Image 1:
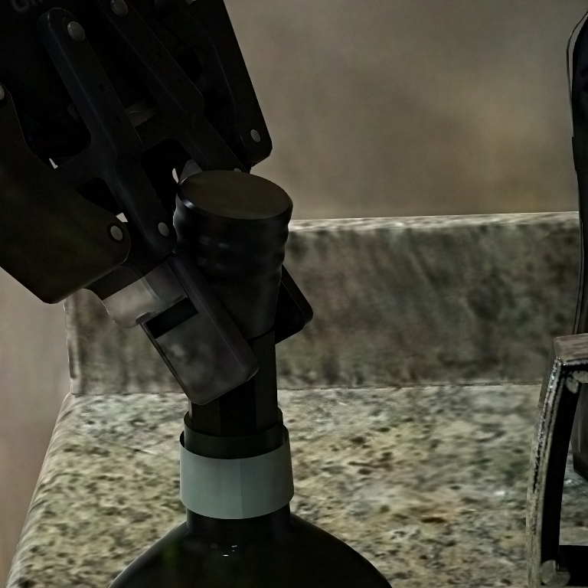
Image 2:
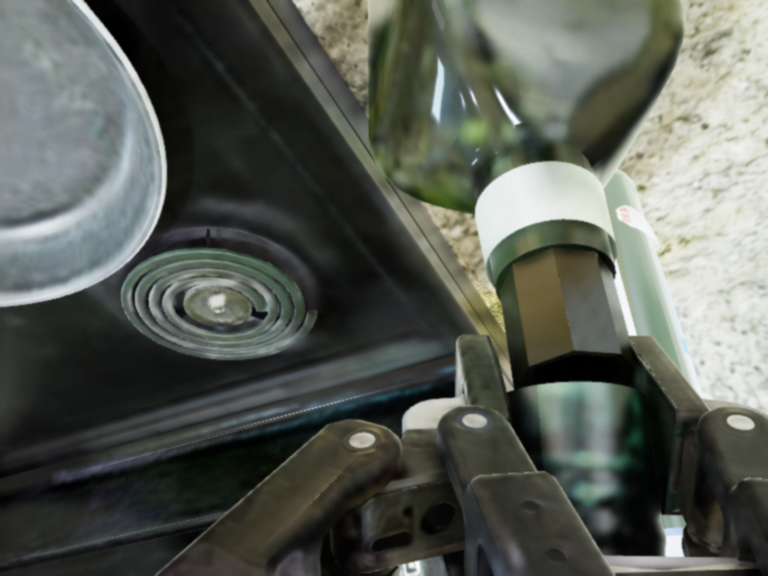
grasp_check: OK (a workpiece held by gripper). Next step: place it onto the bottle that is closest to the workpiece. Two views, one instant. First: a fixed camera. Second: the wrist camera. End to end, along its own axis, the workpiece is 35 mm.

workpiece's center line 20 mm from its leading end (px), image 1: [227, 246]
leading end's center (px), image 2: [567, 403]
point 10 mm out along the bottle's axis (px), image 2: [584, 426]
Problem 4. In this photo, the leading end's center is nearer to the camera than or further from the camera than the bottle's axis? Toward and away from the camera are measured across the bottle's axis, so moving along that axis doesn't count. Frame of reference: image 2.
nearer
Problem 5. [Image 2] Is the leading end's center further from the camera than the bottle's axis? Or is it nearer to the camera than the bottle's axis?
nearer
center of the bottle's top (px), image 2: [575, 382]
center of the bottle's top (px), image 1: [228, 328]
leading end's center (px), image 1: [218, 311]
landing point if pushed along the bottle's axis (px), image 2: [562, 379]
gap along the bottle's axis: 6 mm
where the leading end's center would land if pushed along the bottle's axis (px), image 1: [219, 331]
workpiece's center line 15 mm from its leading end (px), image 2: [573, 479]
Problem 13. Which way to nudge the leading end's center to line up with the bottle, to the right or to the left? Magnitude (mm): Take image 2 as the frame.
3 mm right
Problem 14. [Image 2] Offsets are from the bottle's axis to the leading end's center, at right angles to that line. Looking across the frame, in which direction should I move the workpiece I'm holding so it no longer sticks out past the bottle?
To the right.
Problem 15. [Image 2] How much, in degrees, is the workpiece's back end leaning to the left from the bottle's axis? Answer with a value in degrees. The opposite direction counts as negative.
6
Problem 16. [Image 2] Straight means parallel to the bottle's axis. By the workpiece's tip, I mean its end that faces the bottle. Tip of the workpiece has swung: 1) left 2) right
2
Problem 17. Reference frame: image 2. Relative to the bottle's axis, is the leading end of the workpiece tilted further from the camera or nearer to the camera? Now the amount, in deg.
12° nearer
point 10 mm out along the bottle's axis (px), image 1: [227, 293]
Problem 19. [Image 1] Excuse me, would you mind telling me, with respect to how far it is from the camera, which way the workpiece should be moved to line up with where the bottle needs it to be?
Farther from the camera
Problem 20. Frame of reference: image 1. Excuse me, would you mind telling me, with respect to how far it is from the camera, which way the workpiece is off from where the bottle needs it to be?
Too near the camera
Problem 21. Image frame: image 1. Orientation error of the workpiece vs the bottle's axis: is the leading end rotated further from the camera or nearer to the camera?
further
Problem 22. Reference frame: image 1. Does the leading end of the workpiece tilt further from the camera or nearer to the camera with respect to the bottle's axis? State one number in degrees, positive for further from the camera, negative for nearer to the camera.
9
